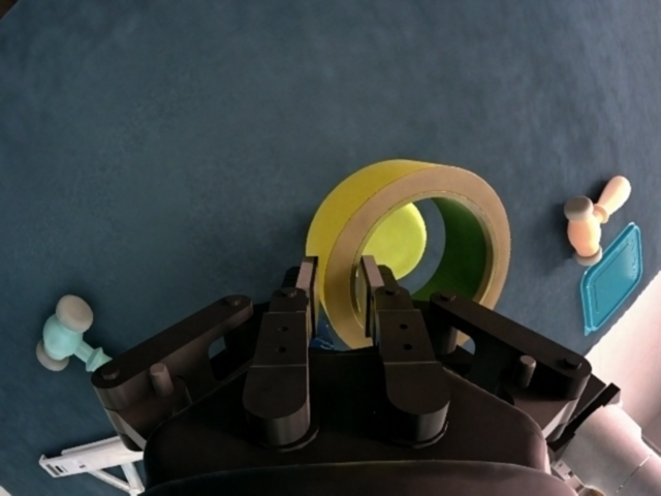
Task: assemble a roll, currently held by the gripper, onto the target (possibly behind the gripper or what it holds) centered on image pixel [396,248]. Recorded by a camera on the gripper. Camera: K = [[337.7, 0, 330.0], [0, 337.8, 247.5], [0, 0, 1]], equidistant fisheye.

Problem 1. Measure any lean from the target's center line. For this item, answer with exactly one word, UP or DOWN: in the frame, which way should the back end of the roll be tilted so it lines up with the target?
UP
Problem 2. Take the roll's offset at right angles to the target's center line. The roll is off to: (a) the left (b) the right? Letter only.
a
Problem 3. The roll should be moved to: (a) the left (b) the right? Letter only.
b
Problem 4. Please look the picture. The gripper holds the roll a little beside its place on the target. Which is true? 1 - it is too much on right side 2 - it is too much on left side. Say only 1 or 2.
2
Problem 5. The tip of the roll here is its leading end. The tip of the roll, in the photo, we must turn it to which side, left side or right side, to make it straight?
right
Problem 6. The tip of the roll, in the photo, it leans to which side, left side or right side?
left
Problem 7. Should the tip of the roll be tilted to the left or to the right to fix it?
The tip should be tilted to the right.
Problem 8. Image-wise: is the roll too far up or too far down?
Too far up
